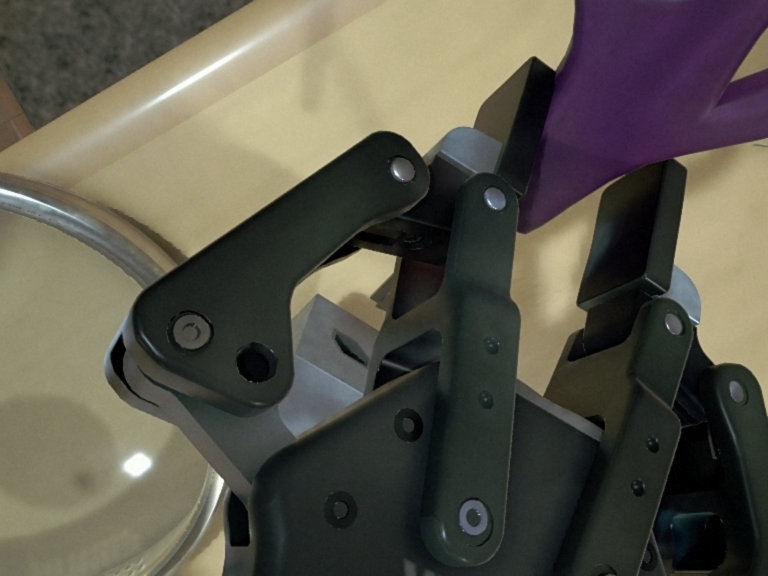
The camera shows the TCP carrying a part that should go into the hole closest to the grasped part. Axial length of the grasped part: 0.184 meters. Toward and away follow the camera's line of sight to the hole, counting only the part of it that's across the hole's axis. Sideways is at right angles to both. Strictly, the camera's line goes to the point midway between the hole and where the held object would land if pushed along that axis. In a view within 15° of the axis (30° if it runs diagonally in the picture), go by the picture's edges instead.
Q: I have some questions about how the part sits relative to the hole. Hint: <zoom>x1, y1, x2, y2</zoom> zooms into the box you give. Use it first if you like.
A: <zoom>290, 280, 420, 410</zoom>
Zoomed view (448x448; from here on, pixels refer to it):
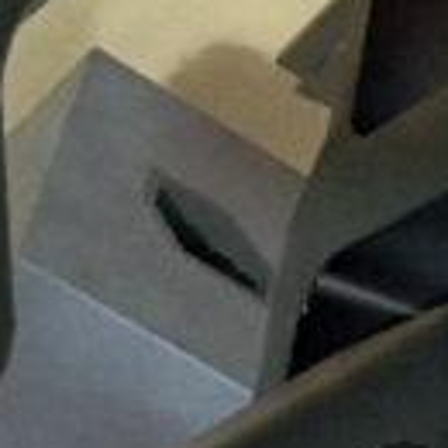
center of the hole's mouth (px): [213, 238]
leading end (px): [311, 88]
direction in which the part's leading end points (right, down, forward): [-0.47, 0.43, 0.77]
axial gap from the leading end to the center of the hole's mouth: 0.0217 m
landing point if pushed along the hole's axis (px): [193, 193]
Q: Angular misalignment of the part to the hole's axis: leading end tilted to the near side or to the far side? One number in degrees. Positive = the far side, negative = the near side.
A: 9
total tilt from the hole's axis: 9°
